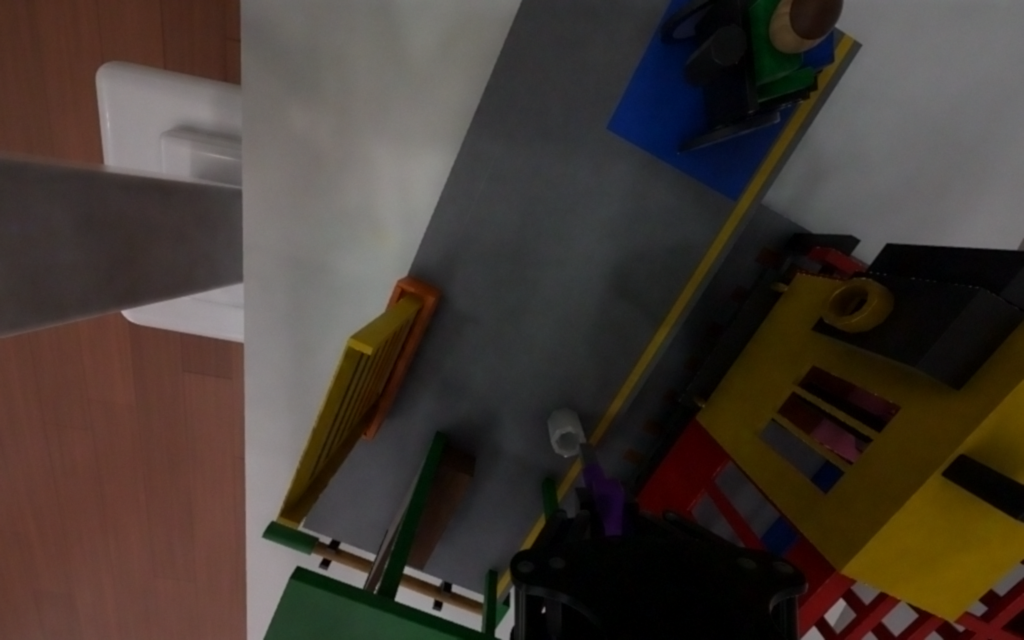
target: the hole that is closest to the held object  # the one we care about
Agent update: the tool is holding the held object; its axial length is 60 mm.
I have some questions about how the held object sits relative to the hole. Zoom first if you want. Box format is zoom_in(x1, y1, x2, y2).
zoom_in(520, 390, 620, 490)
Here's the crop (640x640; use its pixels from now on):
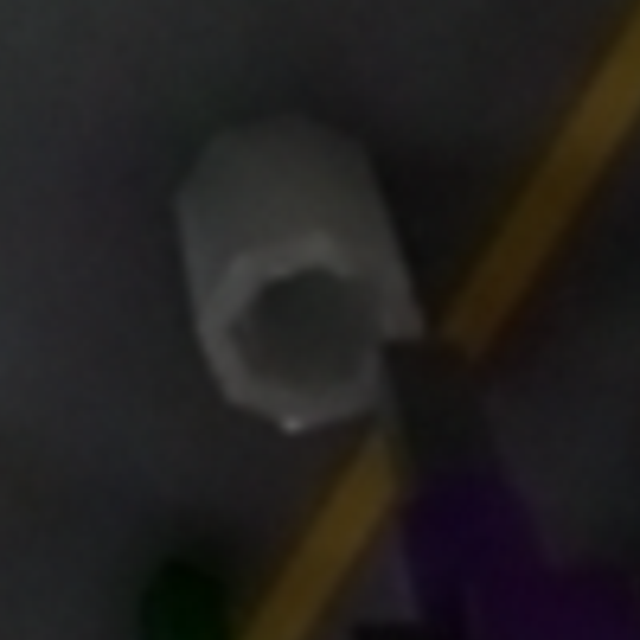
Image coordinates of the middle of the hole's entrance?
(312, 331)
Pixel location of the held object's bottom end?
(413, 361)
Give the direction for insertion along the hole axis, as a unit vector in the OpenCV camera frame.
[0.00, -0.26, 0.96]
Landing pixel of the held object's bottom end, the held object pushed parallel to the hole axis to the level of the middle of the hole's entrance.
(383, 269)
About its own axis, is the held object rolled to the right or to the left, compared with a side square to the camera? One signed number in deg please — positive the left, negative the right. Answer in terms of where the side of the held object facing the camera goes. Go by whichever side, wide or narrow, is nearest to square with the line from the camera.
-17
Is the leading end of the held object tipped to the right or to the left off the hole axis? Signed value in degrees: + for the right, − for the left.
0
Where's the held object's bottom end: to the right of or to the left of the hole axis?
Right
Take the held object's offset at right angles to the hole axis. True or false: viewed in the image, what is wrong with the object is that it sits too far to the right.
True
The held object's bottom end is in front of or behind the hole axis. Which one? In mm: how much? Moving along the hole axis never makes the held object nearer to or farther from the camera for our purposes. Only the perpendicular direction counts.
5.0 mm in front
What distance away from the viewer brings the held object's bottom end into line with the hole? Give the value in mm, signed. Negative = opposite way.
5.0
